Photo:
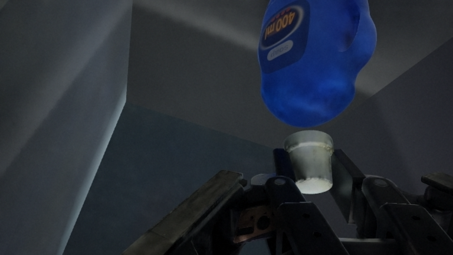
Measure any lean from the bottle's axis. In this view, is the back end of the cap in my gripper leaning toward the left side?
No
